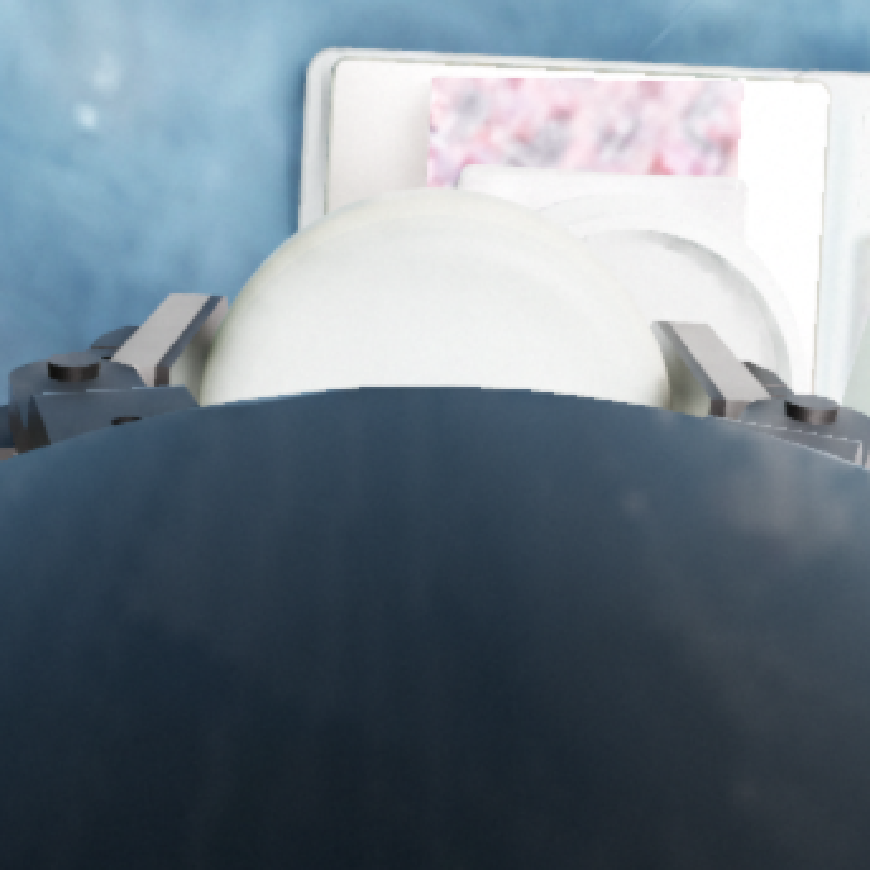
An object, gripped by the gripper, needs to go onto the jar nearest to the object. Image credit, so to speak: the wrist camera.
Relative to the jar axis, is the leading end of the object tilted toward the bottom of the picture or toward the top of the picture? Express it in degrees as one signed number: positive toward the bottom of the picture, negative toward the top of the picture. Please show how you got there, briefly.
Leading end at [433, 410]
10 mm back along its center line: [433, 436]
If it were straight, that would be at [433, 424]
The difference has a component of 12.5 px toward the bottom of the picture
At about 8.71 px/mm, that's 12.5 / 8.71 = 1.4 mm
Its back end leans asin(1.4 / 10) = 8° that way, so its leading end points toward the top of the picture
Answer: -8
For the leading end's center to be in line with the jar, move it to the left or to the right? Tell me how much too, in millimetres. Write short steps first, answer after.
Leading end at [433, 410], jar at [632, 388]
Gap along the axis ≈ 5.8 mm
Pushed straight on, it lands at [433, 403]
Its miss has a component of 198.2 px to the left
Scale that way ≈ 7.94 px/mm
Offset = 198.2 / 7.94 = 25.0 mm
Answer: 25.0 mm right
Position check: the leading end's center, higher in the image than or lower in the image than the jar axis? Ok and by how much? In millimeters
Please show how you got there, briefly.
Leading end at [433, 410], jar at [632, 388]
Gap along the axis ≈ 5.8 mm
Pushed straight on, it lands at [433, 403]
Its miss has a component of 16.1 px toward the bottom of the picture
Scale that way ≈ 7.91 px/mm
Offset = 16.1 / 7.91 = 2.0 mm
Answer: 2.0 mm lower
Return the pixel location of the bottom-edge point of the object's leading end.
[433, 623]
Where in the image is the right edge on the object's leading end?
[660, 411]
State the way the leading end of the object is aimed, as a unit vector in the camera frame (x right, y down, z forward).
[0.02, -0.16, 0.99]
